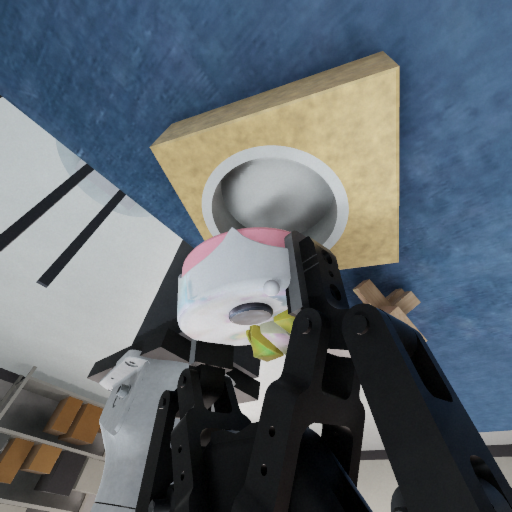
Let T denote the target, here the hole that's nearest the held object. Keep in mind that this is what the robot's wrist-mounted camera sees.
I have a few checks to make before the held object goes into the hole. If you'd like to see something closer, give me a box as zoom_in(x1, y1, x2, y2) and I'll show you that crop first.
zoom_in(150, 60, 440, 350)
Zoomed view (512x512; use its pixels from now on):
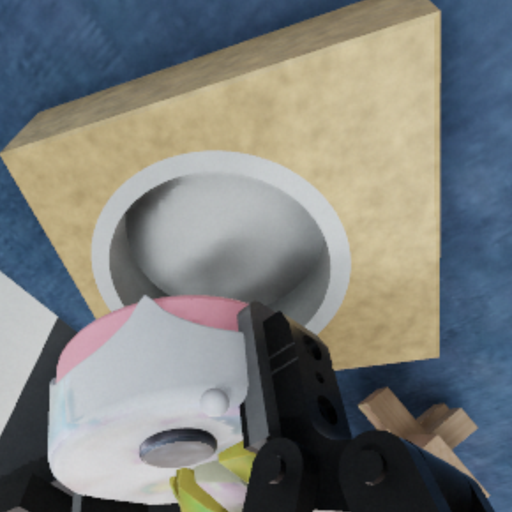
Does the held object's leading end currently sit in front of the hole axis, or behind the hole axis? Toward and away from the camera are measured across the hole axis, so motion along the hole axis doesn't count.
Behind
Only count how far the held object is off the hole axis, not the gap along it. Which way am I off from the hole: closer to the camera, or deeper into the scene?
Deeper into the scene.
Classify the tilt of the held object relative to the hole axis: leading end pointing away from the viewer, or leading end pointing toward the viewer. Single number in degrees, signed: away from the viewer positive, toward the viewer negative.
-10
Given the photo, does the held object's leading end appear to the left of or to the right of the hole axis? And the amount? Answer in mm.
7.7 mm left
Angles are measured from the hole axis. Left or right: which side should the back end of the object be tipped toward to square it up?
Left
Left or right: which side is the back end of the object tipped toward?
Right
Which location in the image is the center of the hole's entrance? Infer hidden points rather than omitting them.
x=216, y=277
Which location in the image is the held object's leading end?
x=176, y=366
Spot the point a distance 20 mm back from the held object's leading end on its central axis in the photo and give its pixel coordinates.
x=184, y=429
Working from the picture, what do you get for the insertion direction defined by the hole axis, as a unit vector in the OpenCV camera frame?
[0.13, -0.69, 0.71]
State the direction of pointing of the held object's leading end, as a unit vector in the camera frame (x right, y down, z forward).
[-0.12, -0.82, 0.55]
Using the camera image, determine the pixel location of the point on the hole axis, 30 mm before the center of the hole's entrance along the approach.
x=207, y=340
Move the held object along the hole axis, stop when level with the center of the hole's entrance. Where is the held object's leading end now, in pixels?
x=190, y=296
